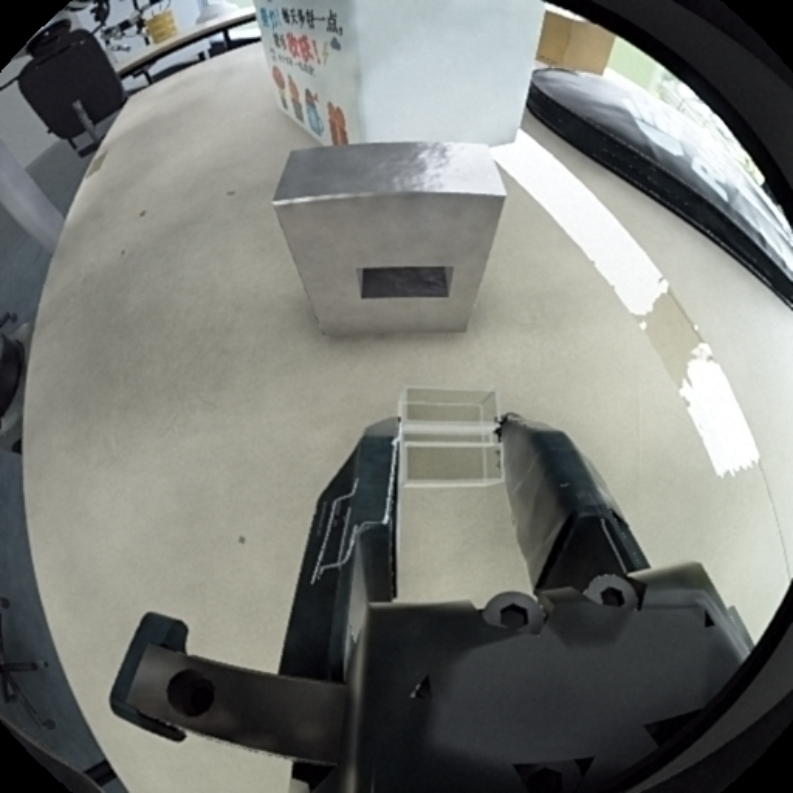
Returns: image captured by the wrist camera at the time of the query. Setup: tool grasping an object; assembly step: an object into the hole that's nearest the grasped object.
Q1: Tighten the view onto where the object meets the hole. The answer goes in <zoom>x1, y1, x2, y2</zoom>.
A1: <zoom>310, 220, 610, 520</zoom>
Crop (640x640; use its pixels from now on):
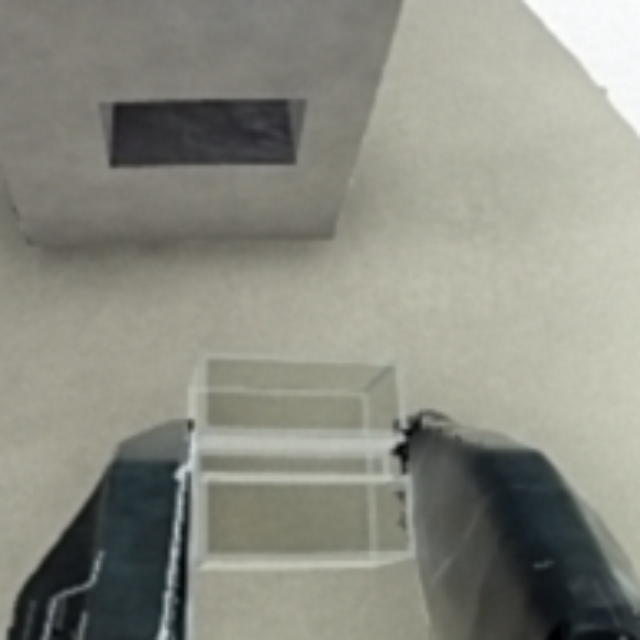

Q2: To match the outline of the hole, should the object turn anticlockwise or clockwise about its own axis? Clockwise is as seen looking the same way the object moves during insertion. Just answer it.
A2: Anticlockwise

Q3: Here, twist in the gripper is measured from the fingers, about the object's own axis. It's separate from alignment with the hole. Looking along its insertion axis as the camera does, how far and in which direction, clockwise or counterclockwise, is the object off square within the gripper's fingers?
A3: It's 6.1° clockwise off square in the fingers.

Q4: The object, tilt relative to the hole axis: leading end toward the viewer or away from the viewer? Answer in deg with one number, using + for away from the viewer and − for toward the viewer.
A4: -1.1

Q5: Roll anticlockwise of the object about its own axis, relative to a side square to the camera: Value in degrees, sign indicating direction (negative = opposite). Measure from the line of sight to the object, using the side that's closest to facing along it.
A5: -14.0

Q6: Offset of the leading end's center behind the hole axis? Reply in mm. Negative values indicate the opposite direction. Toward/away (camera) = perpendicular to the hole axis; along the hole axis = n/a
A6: +11.8
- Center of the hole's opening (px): [203, 134]
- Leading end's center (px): [290, 372]
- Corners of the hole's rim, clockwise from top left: [98, 102], [307, 99], [295, 165], [109, 168]
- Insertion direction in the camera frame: [-0.01, -0.94, 0.34]
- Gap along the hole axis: 35.2 mm
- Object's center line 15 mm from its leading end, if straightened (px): [296, 473]
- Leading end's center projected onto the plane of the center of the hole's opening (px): [275, 173]
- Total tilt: 1.5°
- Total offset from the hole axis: 16.2 mm
